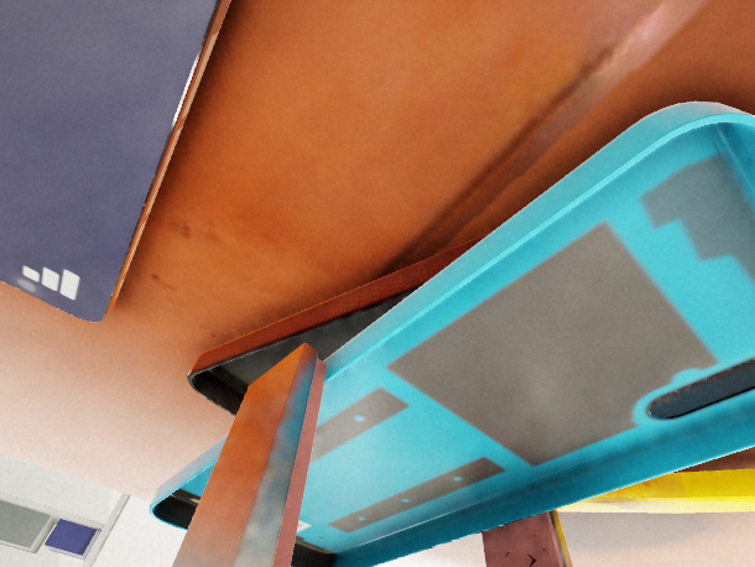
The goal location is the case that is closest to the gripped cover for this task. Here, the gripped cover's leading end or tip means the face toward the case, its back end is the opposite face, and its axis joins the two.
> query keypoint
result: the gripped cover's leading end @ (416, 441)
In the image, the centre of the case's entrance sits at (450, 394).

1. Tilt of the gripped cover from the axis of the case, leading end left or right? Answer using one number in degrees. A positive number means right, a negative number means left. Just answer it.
-8
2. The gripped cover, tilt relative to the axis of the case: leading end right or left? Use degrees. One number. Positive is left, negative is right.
8
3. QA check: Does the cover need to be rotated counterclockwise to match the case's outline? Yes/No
No
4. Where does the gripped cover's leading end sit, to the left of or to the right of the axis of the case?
left
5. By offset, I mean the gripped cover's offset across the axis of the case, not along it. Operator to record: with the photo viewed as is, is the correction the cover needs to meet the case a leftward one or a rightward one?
Rightward
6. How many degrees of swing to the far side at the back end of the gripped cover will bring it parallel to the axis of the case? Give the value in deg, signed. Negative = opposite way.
7
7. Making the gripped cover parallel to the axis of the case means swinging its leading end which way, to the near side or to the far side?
near side
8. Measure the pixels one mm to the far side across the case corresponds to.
1.9
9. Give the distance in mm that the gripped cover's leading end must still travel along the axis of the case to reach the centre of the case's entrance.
14.9 mm
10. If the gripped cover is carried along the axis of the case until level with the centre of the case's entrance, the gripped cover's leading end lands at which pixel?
(421, 391)
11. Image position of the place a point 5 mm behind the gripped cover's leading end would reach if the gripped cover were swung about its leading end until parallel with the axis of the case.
(415, 460)
